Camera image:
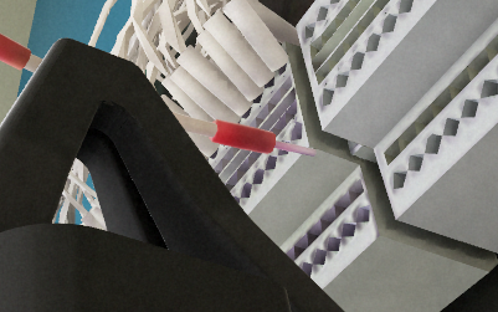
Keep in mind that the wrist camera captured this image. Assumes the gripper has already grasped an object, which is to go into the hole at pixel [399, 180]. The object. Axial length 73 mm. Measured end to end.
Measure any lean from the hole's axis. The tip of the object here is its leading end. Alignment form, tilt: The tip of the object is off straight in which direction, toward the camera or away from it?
The tip is off straight by 5° away from the camera.
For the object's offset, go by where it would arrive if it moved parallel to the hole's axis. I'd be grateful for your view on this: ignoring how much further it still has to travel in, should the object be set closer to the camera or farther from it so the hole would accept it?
farther
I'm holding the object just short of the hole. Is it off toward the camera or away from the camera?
It's off toward the camera.
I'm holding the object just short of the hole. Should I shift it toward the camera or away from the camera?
I should shift it away from the camera.
